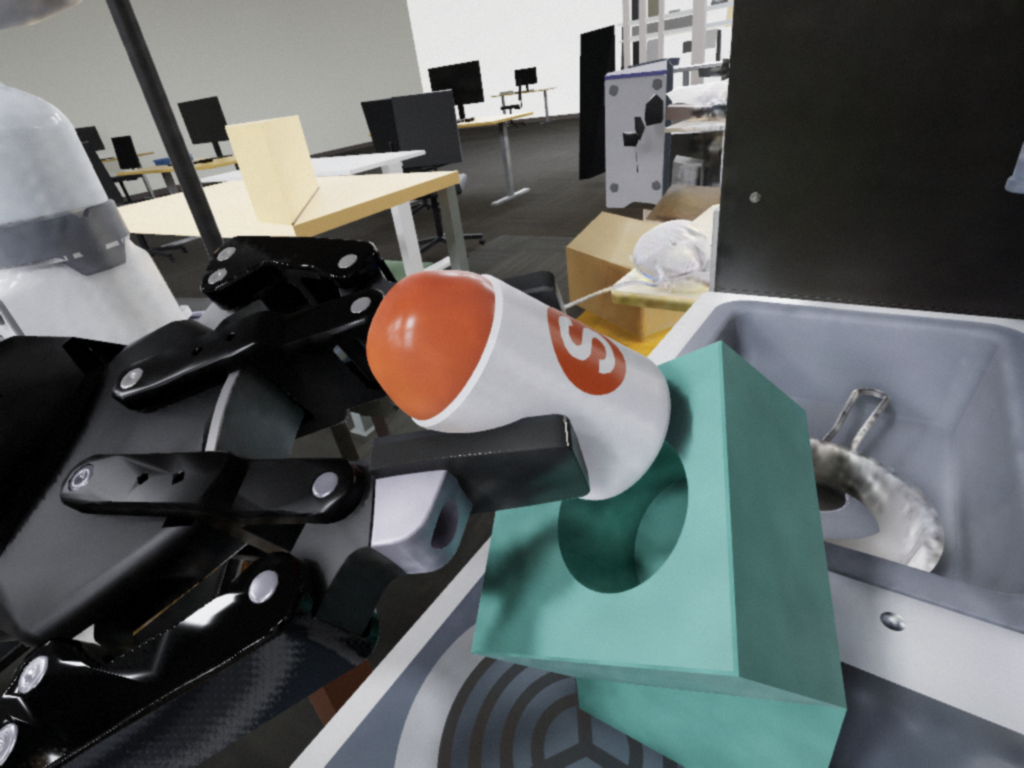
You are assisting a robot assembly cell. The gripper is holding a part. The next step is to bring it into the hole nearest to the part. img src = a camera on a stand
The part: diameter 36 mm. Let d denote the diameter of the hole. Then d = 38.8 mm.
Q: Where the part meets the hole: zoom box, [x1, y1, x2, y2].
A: [250, 168, 850, 768]
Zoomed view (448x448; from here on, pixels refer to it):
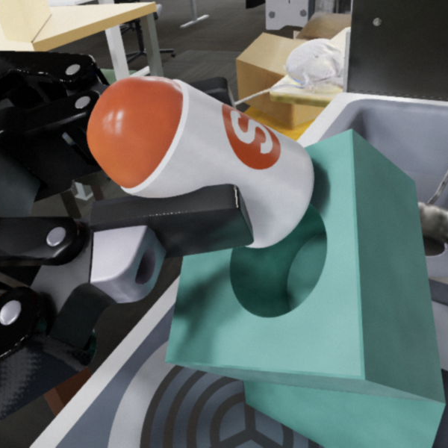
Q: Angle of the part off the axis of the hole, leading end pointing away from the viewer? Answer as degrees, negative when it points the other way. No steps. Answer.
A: 1
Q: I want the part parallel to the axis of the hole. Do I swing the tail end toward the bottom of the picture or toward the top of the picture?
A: Up
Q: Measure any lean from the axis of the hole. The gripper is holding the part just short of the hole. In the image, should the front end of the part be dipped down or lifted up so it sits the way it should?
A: down
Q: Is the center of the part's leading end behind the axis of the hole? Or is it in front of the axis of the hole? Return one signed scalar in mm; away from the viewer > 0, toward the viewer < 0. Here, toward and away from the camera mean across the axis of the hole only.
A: 3.8
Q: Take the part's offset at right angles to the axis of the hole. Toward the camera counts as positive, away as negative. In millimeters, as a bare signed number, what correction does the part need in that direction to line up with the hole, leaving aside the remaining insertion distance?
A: 3.8
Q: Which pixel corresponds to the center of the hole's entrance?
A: (273, 253)
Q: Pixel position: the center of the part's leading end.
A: (269, 193)
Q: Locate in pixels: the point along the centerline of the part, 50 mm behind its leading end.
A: (133, 126)
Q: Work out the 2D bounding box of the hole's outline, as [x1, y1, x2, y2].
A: [229, 196, 327, 317]
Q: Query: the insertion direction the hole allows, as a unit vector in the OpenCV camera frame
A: [0.75, 0.43, 0.50]
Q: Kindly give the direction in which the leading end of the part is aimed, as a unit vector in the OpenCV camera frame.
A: [0.77, 0.37, 0.52]
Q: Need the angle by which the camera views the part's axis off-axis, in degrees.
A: 48°
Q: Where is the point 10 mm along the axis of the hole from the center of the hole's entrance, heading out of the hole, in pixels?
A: (251, 242)
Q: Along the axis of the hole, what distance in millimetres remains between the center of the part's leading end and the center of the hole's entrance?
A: 9.5 mm
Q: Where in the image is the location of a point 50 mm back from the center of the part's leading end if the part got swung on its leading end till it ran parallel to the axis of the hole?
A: (137, 115)
